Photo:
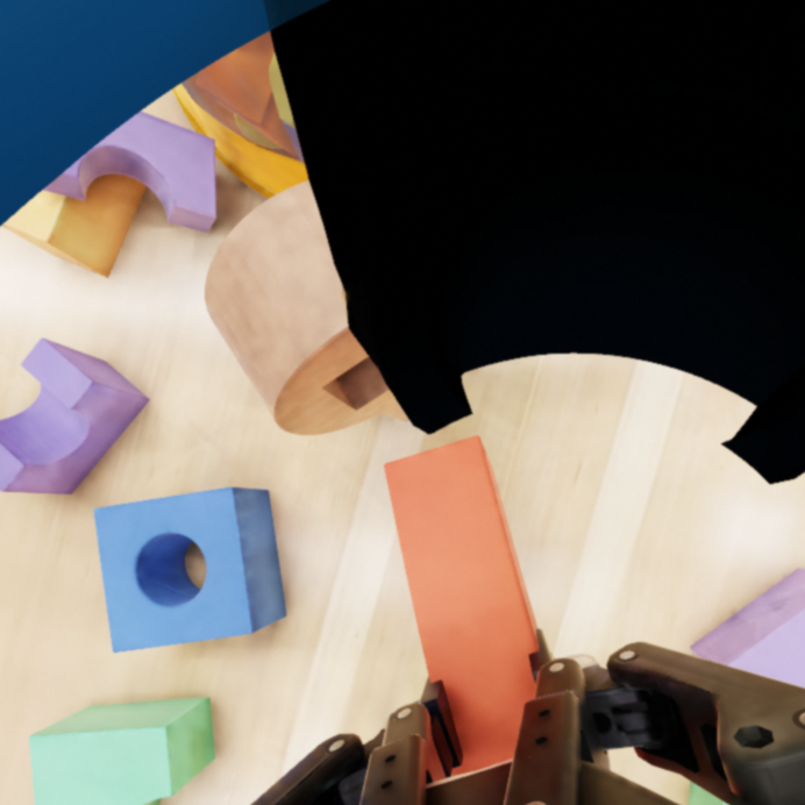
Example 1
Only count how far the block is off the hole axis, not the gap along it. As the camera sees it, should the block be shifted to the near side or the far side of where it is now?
the near side
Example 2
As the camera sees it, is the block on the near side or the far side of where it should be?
the far side
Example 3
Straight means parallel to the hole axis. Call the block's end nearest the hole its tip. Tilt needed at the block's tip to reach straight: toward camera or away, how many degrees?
Toward, 14°
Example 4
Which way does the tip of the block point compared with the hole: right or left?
Right
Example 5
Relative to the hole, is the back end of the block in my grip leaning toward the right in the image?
No
